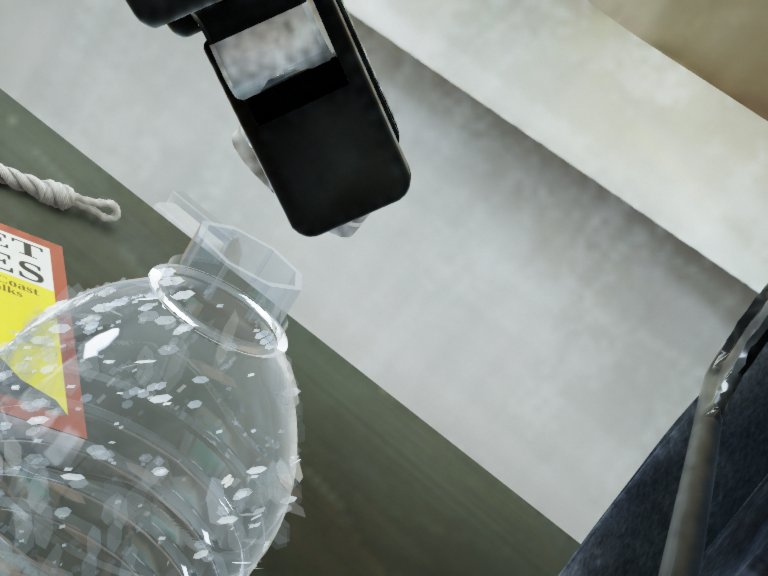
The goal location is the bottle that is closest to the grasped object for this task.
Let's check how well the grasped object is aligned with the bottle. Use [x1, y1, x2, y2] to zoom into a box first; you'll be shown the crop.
[130, 90, 410, 370]
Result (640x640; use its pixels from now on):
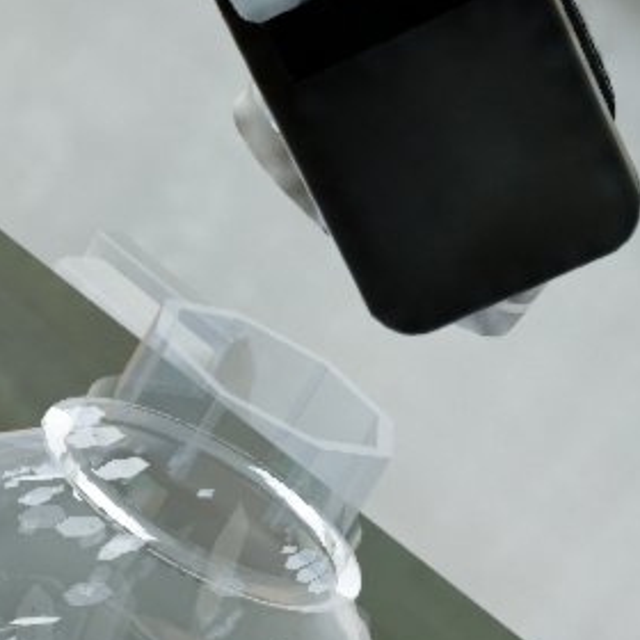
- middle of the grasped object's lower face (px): (371, 218)
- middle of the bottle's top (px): (278, 377)
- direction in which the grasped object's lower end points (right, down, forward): [-0.65, 0.73, 0.24]
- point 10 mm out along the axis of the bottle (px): (338, 276)
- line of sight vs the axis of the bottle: 72°
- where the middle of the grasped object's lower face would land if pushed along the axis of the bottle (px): (277, 378)

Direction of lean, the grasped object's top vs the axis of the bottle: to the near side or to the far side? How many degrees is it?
far side, 1°

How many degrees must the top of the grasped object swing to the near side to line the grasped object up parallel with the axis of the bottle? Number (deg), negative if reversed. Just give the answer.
+1

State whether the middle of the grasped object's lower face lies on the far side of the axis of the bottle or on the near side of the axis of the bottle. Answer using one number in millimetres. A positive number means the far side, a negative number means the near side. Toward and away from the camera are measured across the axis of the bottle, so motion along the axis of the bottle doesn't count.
-0.2

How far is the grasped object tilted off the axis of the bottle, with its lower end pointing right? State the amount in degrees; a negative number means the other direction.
-9
